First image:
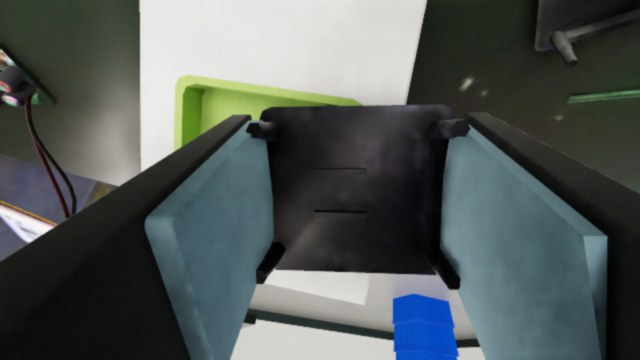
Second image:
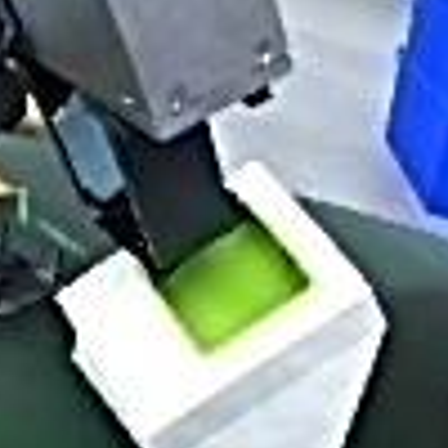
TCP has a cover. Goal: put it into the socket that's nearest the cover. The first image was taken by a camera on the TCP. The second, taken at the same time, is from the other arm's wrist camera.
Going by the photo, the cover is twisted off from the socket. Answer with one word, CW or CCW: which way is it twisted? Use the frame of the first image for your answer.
CCW
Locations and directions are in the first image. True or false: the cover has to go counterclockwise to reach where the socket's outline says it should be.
False.
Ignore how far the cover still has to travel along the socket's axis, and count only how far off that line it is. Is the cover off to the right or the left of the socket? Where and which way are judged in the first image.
It's off to the right.
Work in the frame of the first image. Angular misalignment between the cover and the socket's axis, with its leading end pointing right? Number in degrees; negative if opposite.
-3
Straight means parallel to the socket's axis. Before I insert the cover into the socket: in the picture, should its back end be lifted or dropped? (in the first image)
Dropped
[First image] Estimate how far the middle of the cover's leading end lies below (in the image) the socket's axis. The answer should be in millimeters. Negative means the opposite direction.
1.2
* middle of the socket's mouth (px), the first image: [259, 173]
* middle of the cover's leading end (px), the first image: [353, 190]
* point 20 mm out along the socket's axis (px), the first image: [229, 191]
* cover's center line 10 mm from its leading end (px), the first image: [353, 198]
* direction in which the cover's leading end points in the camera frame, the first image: [0.10, -0.14, 0.99]
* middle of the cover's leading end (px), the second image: [167, 213]
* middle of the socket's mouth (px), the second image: [223, 274]
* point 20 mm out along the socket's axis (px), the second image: [200, 238]
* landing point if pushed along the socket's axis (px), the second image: [180, 231]
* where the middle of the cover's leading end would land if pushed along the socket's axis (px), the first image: [354, 180]
